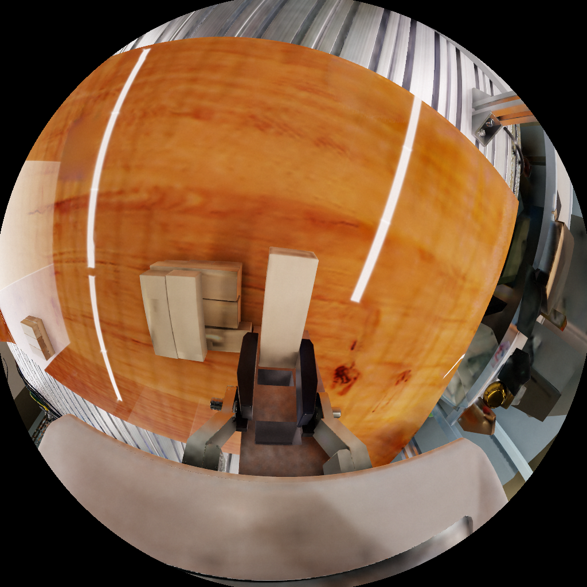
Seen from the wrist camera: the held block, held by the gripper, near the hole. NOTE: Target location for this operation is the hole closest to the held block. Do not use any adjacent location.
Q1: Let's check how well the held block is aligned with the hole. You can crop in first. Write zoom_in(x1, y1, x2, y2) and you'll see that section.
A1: zoom_in(140, 190, 380, 430)
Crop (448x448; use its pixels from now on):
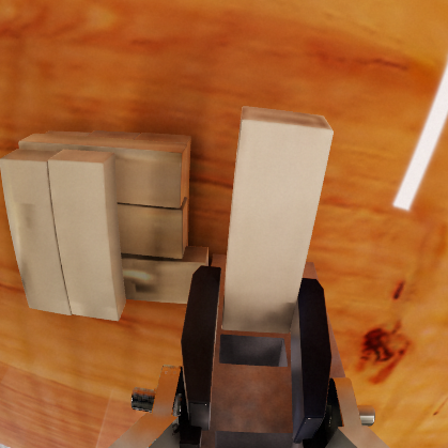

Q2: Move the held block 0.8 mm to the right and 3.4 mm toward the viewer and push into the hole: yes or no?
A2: No. Tilt the held block's back end 5 deg away from the viewer, pivoting on its leading end. Then make that move, and slide it straight in.

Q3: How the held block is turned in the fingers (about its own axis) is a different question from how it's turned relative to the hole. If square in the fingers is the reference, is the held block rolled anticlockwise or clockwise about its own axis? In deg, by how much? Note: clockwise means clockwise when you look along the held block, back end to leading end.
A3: anticlockwise, 1 deg

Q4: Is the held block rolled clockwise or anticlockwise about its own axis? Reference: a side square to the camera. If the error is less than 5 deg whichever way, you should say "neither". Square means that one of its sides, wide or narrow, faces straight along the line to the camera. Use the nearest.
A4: anticlockwise

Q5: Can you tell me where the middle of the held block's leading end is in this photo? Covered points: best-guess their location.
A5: (255,318)

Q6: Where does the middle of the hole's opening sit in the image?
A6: (252,350)

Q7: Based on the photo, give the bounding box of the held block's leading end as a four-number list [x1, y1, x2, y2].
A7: [221, 302, 289, 334]

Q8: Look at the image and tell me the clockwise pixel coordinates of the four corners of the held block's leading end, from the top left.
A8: (223,302), (285,306), (289,334), (221,330)

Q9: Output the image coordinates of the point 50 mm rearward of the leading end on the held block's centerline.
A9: (273,198)

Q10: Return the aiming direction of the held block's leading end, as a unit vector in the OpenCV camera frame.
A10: [-0.15, 0.88, 0.44]

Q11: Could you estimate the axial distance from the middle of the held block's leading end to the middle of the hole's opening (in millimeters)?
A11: 13.6 mm

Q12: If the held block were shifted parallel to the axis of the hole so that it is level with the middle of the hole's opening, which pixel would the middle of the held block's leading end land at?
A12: (251,343)

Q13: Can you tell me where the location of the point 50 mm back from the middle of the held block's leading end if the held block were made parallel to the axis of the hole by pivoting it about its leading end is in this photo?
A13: (272,192)
